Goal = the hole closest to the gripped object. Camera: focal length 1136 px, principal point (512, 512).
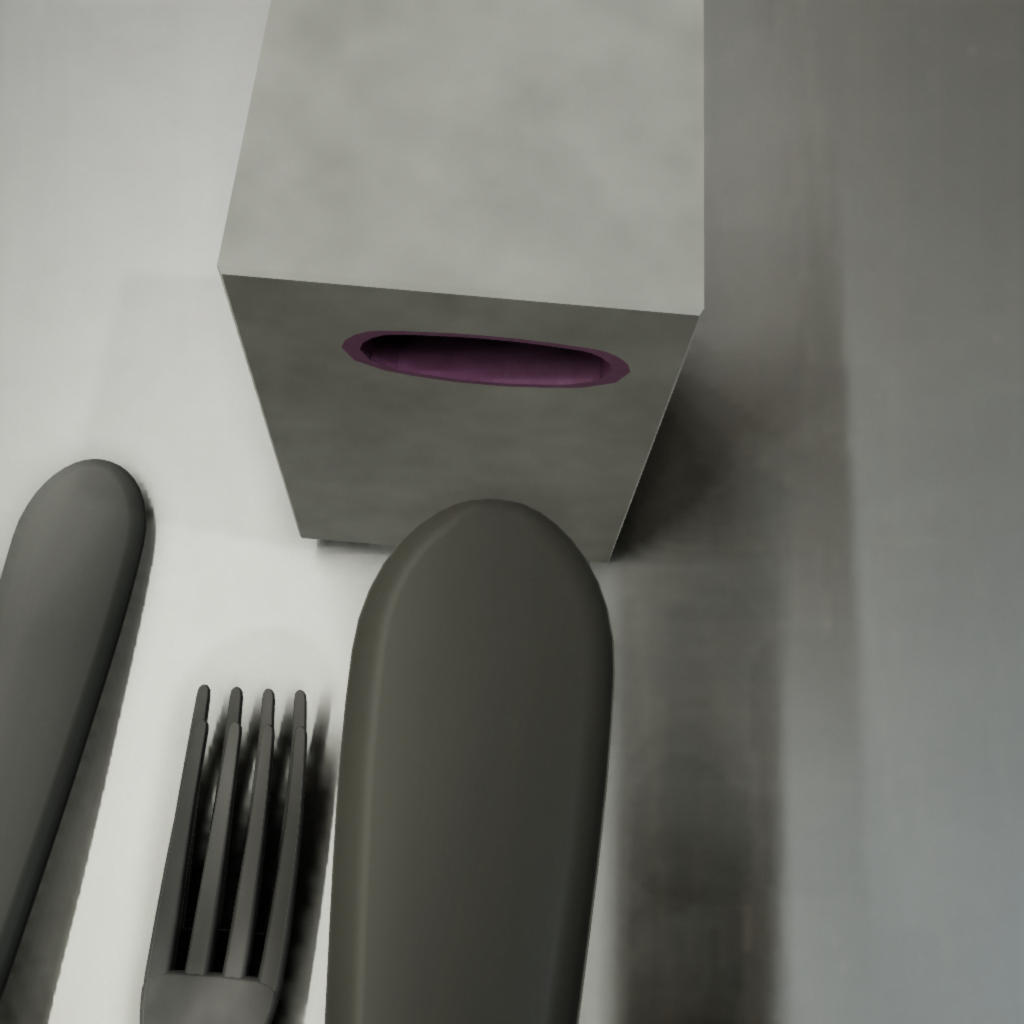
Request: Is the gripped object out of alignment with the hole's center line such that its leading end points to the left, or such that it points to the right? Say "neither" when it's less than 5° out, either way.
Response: neither
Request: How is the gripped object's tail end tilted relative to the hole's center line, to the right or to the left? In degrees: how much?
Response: Left, 1°
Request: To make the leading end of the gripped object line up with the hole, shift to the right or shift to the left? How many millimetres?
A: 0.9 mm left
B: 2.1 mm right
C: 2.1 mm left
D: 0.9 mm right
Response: C
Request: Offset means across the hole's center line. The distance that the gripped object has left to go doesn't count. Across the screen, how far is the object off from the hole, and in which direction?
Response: 2.1 mm to the right
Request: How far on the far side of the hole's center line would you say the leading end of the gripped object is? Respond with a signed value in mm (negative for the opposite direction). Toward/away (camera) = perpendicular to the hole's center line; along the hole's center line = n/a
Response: -2.6
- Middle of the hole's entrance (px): (486, 361)
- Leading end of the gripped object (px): (499, 500)
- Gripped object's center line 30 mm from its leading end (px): (459, 889)
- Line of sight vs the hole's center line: 59°
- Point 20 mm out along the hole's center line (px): (467, 574)
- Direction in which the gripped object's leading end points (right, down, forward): [0.09, -0.92, 0.39]
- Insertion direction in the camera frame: [0.07, -0.91, 0.40]
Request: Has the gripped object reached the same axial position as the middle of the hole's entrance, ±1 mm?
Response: No
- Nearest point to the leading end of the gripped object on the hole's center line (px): (473, 511)
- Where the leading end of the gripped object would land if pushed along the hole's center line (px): (511, 347)
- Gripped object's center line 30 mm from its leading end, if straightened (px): (469, 890)
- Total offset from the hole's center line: 3.3 mm
